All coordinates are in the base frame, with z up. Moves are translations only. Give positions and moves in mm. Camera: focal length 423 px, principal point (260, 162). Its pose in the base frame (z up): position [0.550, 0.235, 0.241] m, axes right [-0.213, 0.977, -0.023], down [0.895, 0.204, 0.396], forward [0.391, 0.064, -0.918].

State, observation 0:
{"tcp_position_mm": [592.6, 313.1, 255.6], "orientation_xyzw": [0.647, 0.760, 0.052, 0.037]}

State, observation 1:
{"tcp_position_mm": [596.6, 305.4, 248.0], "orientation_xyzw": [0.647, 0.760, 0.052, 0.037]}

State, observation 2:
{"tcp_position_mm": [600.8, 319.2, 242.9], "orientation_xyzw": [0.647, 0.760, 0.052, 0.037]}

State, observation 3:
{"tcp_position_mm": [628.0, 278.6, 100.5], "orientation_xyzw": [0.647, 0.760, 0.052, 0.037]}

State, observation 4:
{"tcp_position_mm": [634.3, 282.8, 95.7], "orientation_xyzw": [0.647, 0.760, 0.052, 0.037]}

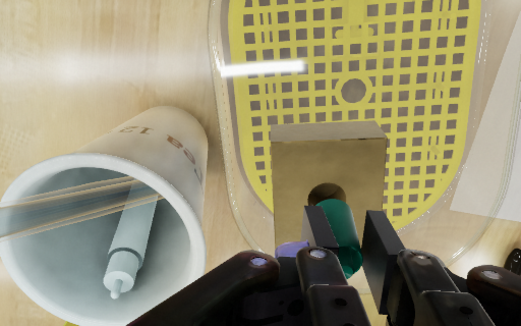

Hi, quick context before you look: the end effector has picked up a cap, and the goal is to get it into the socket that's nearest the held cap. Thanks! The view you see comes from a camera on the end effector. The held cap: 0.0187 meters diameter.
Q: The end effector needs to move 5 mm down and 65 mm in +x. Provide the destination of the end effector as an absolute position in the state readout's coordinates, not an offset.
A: [699.3, 282.8, 90.7]

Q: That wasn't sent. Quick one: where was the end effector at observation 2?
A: [600.8, 319.2, 242.9]
